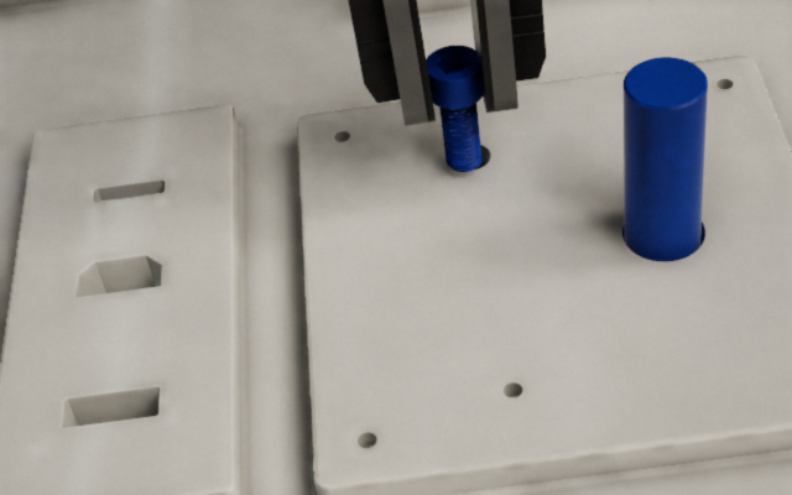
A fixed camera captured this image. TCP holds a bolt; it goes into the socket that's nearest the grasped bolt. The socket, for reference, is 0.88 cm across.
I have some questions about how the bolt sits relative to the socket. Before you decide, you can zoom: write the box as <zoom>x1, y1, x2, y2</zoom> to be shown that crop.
<zoom>350, 40, 540, 230</zoom>
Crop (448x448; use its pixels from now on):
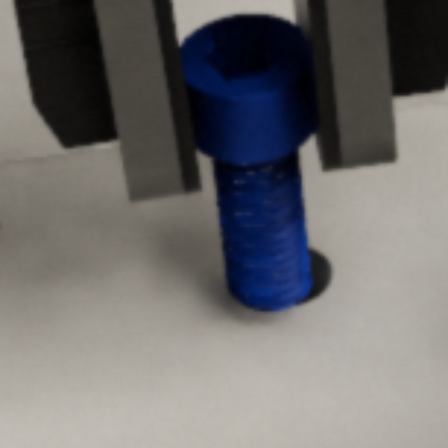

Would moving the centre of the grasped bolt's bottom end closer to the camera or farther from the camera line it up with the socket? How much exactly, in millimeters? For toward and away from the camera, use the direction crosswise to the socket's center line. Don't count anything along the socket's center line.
3.1 mm farther

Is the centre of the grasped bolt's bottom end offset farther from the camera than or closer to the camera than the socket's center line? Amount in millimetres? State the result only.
3.1 mm closer

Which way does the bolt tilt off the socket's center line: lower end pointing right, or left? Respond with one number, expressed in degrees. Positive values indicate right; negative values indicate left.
0

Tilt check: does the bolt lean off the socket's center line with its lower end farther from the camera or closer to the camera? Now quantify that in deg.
1° closer

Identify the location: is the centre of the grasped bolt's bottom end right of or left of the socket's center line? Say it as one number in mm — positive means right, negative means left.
-1.6

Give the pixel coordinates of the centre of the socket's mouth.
(284, 274)

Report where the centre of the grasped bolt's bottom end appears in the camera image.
(269, 285)

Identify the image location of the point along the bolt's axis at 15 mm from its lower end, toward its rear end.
(256, 165)

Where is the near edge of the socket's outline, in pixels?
(288, 305)

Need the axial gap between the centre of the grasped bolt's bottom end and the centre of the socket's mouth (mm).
1.6

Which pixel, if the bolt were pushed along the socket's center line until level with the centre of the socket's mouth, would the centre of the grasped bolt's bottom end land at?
(270, 297)

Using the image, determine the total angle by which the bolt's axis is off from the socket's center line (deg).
1
